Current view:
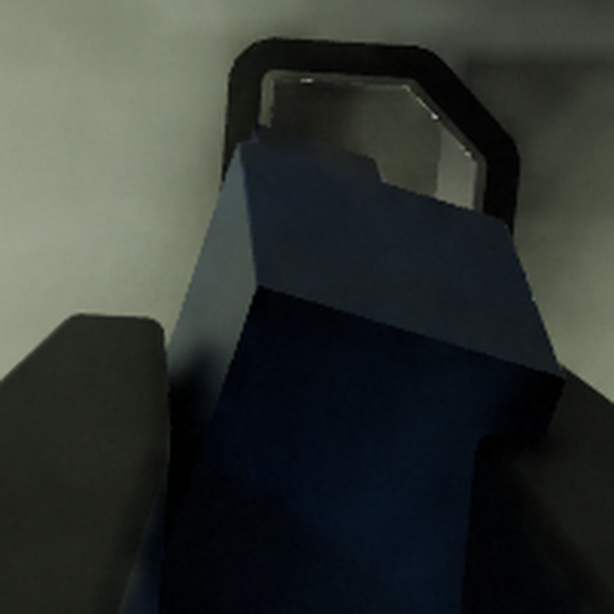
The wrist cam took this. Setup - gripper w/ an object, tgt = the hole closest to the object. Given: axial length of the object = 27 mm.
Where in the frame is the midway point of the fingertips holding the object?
(262, 443)
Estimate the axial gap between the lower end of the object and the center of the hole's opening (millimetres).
2.4
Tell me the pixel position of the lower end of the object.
(281, 305)
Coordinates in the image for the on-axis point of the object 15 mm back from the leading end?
(302, 442)
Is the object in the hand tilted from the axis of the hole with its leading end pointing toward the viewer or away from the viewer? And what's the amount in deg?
0.9° away
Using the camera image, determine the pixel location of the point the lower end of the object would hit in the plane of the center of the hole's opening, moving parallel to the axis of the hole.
(278, 285)
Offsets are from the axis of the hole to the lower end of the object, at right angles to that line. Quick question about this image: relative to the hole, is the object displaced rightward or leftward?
It's displaced leftward.
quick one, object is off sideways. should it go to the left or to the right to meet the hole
to the right
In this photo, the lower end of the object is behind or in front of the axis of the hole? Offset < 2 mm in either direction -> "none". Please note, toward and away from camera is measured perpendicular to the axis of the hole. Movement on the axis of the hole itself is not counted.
none
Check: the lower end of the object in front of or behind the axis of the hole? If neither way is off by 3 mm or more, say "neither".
neither
